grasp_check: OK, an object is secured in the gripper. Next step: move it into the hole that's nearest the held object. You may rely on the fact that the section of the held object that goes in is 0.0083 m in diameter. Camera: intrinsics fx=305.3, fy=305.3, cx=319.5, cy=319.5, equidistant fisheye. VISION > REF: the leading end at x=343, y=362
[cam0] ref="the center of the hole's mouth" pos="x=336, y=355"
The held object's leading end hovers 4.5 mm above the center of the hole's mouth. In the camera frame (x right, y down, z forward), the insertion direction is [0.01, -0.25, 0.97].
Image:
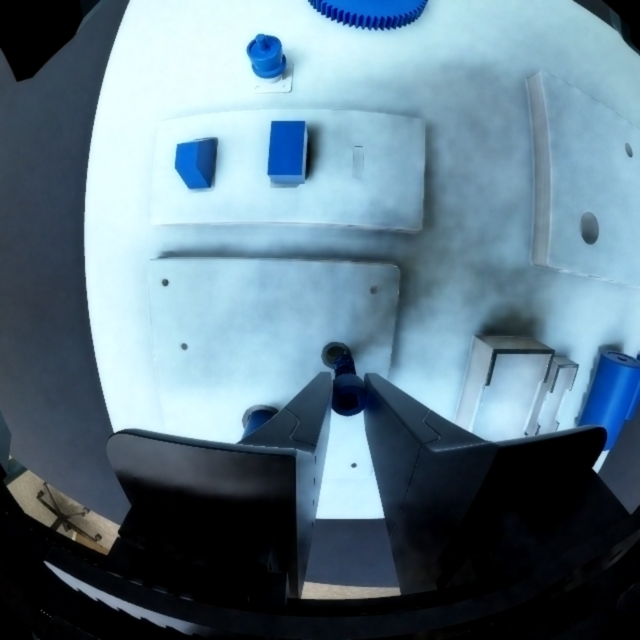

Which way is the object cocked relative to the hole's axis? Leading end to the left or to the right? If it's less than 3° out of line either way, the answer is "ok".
ok
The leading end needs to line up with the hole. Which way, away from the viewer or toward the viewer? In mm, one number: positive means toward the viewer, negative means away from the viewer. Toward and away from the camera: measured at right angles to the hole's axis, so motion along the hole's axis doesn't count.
+2
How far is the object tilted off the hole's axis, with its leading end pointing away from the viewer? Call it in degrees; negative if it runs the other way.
-5
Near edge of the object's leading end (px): x=342, y=353
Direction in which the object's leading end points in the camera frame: [0.01, -0.34, 0.94]
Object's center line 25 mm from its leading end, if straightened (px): x=348, y=390
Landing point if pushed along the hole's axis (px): x=343, y=358
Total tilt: 5°
